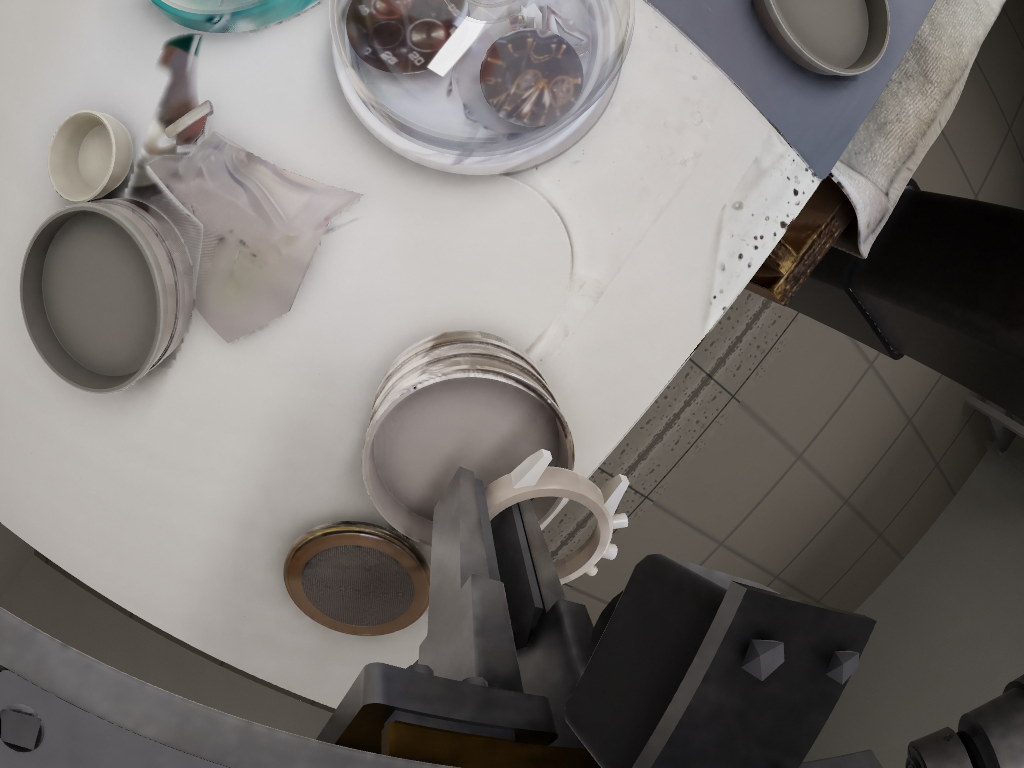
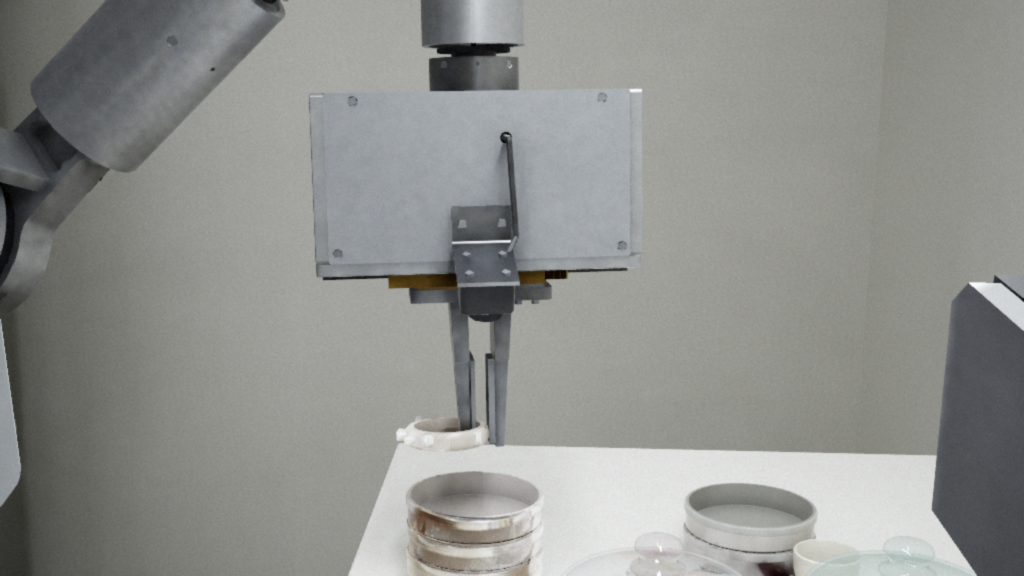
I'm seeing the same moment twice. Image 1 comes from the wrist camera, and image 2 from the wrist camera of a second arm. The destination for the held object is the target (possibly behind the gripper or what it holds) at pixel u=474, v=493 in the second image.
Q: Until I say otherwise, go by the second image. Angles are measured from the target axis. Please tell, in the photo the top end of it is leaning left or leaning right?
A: left
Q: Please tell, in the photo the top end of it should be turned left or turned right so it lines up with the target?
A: right
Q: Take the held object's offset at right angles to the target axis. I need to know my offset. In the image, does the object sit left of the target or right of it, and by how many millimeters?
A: Left of it, 13.8 mm
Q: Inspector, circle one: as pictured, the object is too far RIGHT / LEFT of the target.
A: Left
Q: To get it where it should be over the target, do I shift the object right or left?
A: right
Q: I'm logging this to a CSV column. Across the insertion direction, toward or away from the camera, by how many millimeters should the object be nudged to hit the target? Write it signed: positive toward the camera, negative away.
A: -8.8
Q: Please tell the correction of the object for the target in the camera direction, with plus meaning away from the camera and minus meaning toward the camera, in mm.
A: +8.8 mm
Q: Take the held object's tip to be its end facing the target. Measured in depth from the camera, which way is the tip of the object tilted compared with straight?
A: Toward the camera
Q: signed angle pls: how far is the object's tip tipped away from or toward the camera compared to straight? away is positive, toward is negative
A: -4°
